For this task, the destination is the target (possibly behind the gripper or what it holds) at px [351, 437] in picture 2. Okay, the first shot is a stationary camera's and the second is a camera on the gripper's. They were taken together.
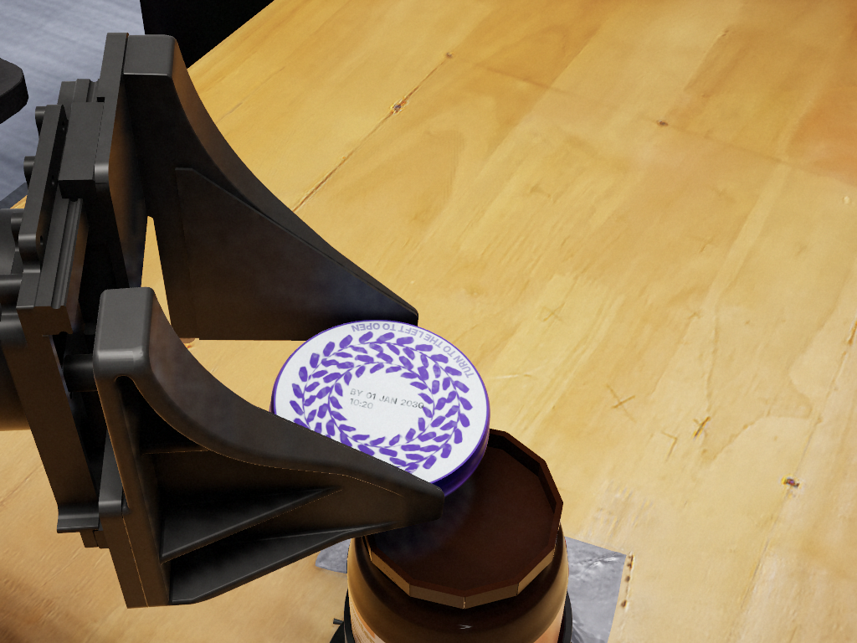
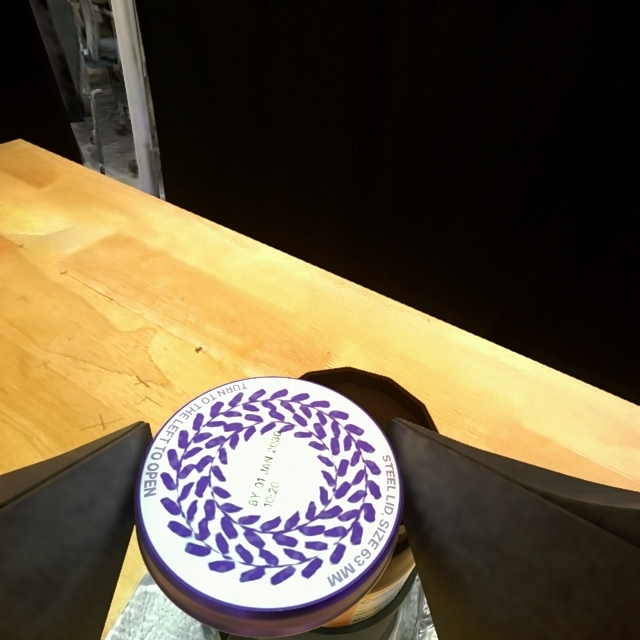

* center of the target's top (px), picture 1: (461, 503)
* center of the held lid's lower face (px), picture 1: (379, 418)
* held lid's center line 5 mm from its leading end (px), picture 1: (380, 408)
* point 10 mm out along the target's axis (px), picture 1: (462, 484)
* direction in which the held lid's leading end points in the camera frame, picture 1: [-0.10, 0.66, 0.74]
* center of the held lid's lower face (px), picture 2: (272, 488)
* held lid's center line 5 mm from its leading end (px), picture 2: (273, 477)
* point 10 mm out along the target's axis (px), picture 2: (355, 419)
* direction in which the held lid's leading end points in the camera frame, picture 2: [-0.10, 0.79, 0.60]
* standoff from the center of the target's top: 11.6 mm
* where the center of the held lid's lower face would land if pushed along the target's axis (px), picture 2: (272, 507)
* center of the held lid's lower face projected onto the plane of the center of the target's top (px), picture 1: (381, 441)
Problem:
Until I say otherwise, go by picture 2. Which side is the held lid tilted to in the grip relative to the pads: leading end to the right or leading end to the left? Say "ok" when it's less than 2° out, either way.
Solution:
ok
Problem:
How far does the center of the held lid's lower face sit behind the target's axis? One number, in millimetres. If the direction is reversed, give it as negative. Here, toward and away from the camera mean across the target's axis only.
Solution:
-26.7
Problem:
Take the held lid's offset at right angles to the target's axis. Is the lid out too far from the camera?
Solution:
No
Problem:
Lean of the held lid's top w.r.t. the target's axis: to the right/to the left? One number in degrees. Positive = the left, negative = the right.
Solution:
0
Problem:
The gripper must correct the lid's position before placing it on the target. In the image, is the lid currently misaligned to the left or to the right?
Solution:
To the left
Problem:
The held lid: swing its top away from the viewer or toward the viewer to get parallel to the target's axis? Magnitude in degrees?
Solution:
toward, 6°
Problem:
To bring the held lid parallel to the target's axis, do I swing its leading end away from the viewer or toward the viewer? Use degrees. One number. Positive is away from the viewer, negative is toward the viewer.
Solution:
6
